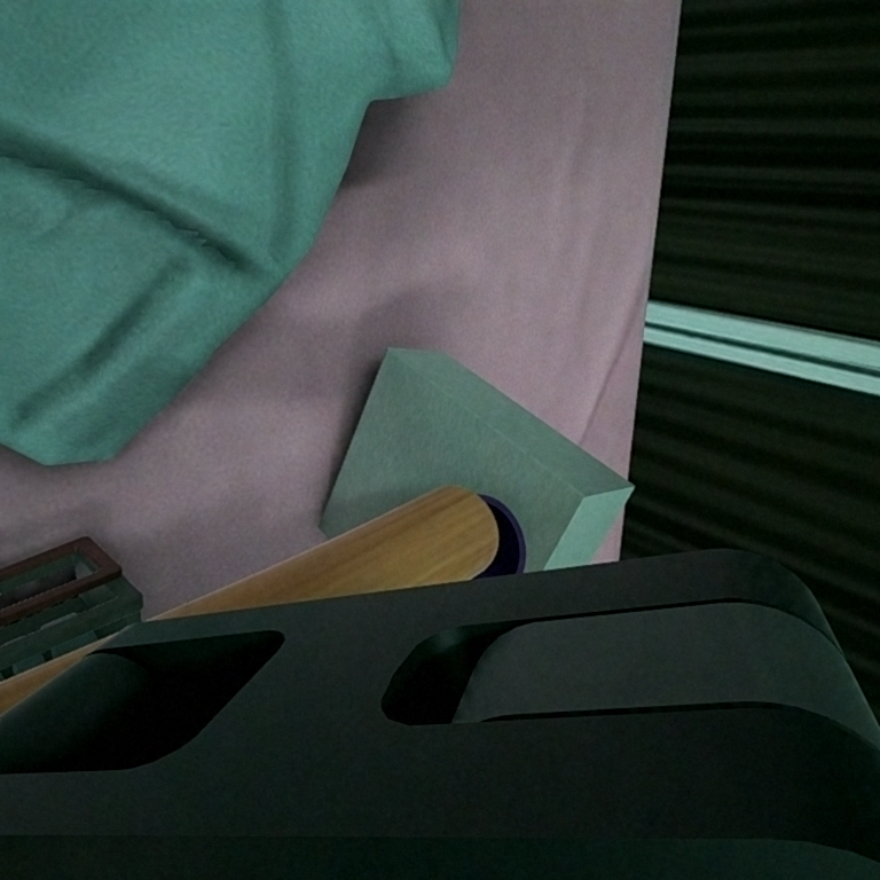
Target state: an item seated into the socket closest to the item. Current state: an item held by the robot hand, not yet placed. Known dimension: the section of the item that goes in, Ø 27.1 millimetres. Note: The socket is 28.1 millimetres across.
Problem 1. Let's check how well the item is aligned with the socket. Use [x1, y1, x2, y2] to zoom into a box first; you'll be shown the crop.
[280, 340, 630, 690]
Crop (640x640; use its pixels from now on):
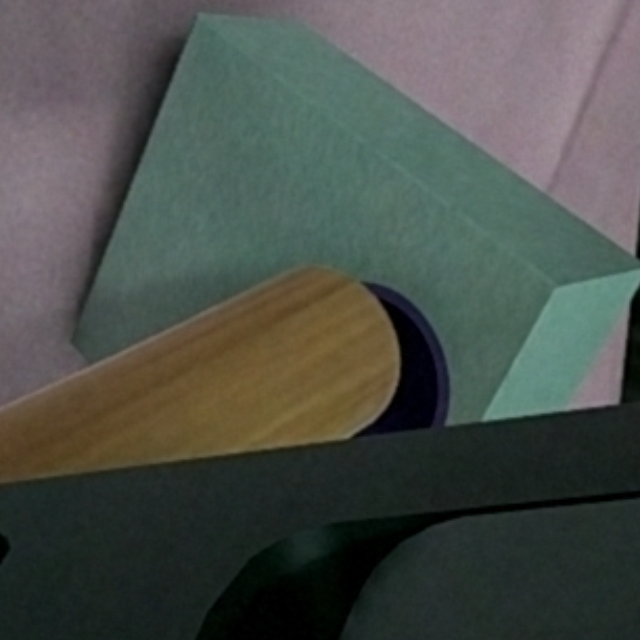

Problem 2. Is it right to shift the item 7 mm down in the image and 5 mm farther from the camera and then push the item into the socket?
No. Swing the item's tail end 10° up in the image and 7° farther from the camera, pivoting on its leading end. Then make that move, and guide it straight in.

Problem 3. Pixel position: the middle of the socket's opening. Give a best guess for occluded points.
(369, 378)

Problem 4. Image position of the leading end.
(328, 345)

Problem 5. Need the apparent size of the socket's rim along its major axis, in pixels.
169 px

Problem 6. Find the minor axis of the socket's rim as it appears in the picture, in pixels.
128 px

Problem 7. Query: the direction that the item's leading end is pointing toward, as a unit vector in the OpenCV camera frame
[0.52, -0.18, 0.84]

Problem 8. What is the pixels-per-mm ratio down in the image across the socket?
6.0

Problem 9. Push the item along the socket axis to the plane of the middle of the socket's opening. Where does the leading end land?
(382, 333)

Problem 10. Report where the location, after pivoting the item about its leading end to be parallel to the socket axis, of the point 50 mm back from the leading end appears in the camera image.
(81, 402)
